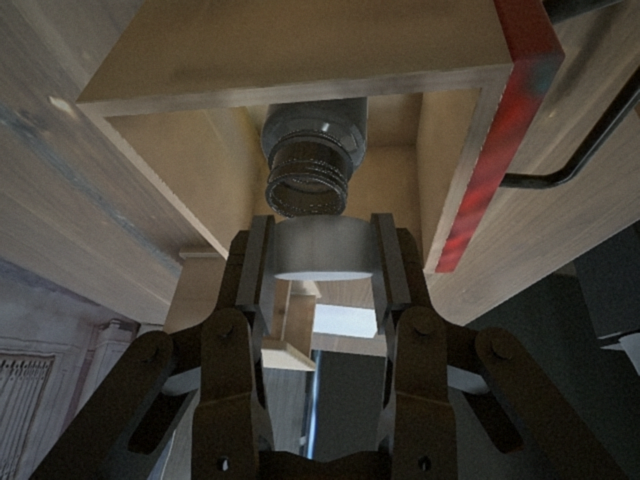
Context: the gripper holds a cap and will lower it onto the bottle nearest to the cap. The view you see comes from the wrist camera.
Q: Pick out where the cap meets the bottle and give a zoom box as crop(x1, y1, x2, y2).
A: crop(250, 90, 490, 330)
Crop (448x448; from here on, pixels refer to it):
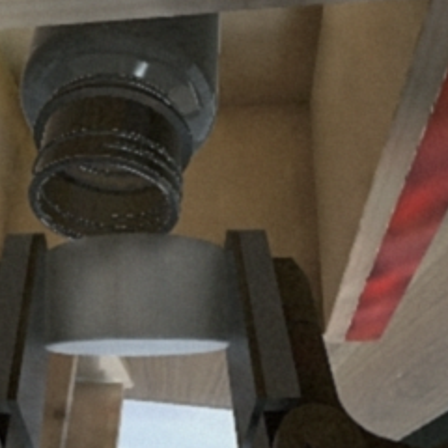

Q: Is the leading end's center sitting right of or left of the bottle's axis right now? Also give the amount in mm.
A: Right, 7.8 mm

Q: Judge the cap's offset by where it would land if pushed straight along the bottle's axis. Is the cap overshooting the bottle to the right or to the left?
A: right

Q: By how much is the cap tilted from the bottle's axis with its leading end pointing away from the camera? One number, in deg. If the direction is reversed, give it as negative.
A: -16

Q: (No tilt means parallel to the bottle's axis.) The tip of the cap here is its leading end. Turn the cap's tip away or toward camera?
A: away

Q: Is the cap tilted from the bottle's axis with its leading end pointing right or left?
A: Left

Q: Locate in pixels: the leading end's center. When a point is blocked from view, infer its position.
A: [135, 257]

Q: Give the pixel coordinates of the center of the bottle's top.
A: [103, 211]

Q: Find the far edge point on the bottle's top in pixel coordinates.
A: [100, 250]

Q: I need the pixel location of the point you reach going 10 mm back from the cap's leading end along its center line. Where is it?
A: [136, 306]

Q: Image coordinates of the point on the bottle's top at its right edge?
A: [179, 220]

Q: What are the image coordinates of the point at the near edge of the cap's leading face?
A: [146, 232]

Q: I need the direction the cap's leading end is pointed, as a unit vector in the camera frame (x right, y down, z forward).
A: [-0.01, -0.98, 0.20]

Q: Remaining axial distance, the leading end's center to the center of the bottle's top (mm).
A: 10.9 mm

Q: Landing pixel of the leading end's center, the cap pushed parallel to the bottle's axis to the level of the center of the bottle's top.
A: [140, 213]

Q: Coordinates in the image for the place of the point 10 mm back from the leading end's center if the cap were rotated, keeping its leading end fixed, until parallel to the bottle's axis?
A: [130, 301]
